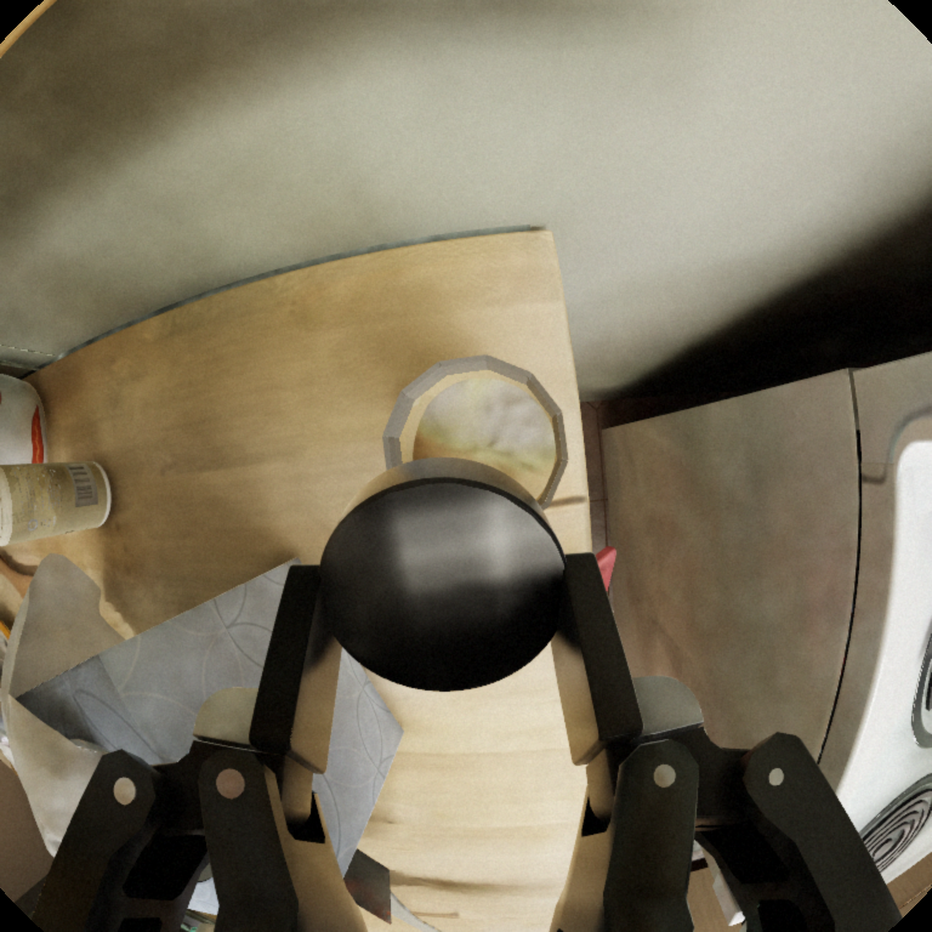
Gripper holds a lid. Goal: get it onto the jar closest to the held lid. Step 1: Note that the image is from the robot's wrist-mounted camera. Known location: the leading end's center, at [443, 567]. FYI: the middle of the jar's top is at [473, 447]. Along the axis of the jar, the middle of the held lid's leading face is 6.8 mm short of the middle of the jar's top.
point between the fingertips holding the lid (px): [444, 582]
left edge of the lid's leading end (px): [333, 568]
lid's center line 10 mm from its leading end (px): [443, 590]
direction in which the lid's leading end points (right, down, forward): [-0.04, -0.25, 0.97]
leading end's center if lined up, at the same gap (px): [471, 447]
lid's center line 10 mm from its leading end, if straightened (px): [436, 579]
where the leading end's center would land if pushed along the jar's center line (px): [448, 559]

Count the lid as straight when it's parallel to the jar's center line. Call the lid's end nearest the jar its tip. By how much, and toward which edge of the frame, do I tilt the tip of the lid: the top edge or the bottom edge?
13.1° toward the bottom edge

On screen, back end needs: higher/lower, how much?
Higher, 13.1°

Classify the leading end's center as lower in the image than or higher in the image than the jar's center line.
lower

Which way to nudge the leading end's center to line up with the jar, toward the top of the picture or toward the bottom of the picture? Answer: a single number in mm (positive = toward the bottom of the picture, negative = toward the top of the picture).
-26
